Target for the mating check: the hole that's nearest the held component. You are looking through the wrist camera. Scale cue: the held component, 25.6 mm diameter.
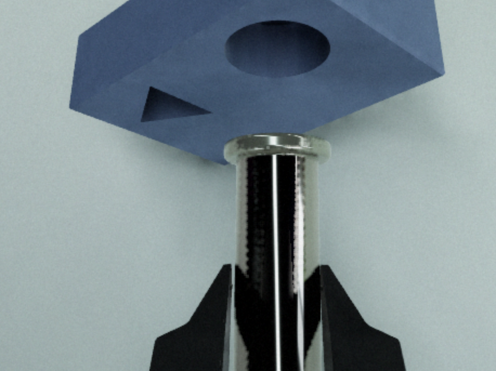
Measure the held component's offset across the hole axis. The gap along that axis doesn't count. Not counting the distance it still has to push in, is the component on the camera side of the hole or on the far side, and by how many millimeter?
On the far side, 1.8 mm.
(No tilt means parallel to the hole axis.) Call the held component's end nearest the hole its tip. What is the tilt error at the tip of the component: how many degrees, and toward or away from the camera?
12° toward the camera
